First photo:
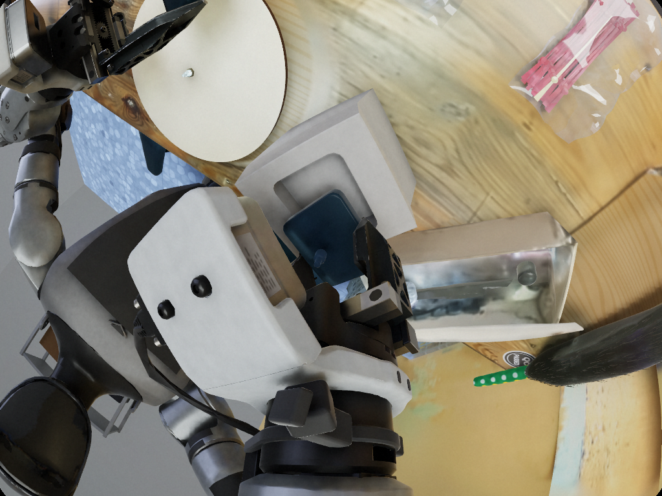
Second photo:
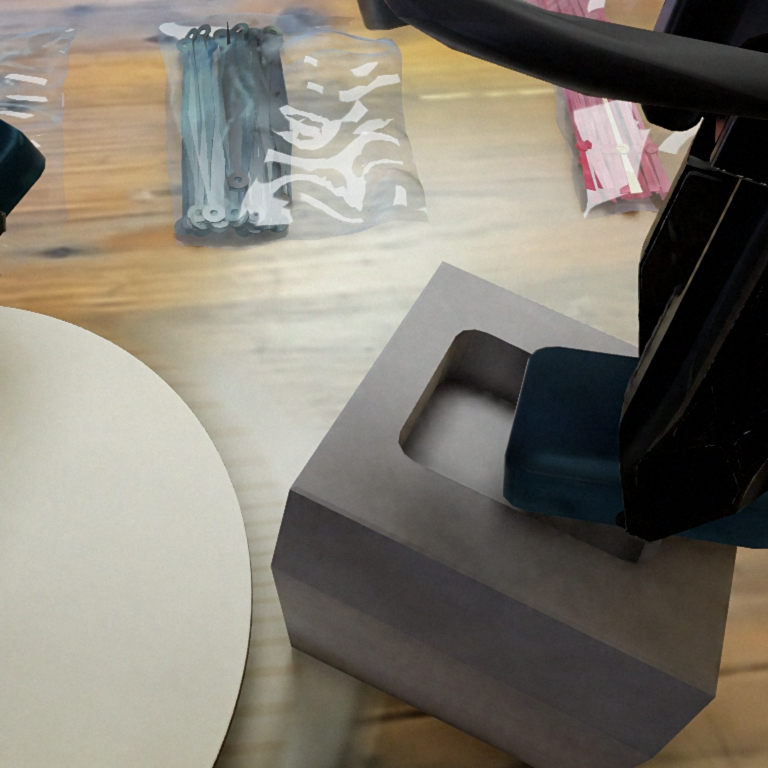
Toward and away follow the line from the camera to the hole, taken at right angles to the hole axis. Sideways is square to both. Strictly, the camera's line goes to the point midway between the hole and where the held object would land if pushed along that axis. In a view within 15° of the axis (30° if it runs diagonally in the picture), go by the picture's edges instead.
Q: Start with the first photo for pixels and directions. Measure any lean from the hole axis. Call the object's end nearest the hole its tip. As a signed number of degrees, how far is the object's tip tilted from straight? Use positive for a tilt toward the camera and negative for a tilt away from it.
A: -15°

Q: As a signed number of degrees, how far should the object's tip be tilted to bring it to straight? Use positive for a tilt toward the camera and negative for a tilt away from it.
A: +15°

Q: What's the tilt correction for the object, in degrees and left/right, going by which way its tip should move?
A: 7° left

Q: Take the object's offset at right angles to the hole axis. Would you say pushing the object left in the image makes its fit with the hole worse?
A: No

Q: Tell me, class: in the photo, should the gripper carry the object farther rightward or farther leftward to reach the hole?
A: It should carry it farther leftward.

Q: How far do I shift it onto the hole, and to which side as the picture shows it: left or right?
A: 7 mm to the left

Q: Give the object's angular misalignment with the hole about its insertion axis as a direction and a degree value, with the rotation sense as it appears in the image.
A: anticlockwise 7 deg

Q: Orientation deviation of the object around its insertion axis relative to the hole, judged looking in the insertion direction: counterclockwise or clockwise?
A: counterclockwise

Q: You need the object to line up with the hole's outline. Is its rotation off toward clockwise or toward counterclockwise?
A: It's off toward counterclockwise.

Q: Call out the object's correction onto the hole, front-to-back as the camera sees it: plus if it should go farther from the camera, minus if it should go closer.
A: -19 mm

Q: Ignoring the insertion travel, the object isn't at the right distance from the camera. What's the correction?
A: Bring it closer to the camera.
